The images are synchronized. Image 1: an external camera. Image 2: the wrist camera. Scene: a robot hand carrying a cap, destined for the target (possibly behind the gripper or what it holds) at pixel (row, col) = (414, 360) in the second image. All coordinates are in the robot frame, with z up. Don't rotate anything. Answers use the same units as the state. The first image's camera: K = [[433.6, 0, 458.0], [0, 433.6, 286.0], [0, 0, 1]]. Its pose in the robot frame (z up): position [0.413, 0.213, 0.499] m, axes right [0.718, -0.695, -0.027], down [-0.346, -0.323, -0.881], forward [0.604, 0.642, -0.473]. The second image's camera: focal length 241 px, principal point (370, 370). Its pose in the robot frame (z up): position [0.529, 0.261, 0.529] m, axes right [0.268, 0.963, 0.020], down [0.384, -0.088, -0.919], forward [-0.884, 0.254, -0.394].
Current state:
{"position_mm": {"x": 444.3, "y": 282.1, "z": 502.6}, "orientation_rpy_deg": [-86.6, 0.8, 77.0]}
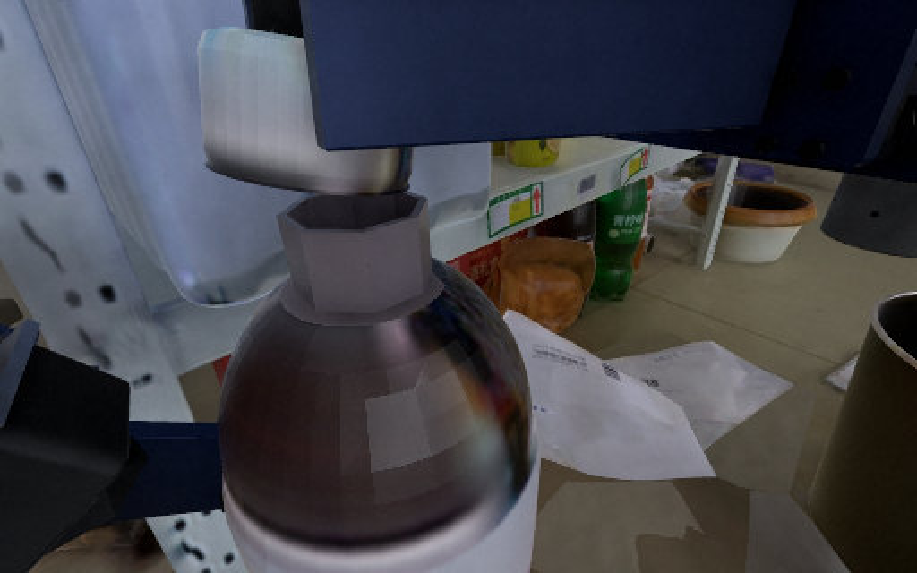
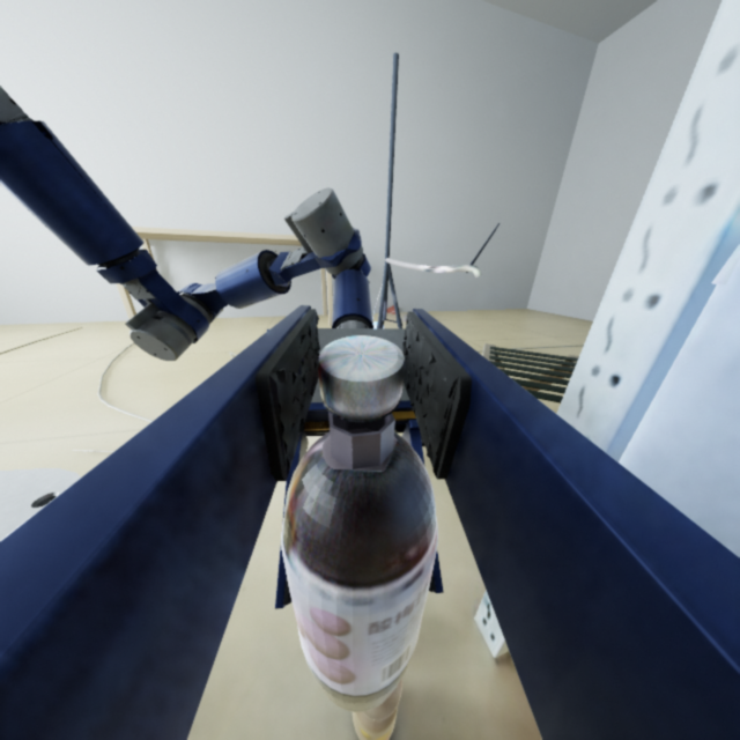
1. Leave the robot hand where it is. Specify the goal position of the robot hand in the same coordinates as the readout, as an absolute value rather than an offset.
{"x": 444.3, "y": 282.1, "z": 502.6}
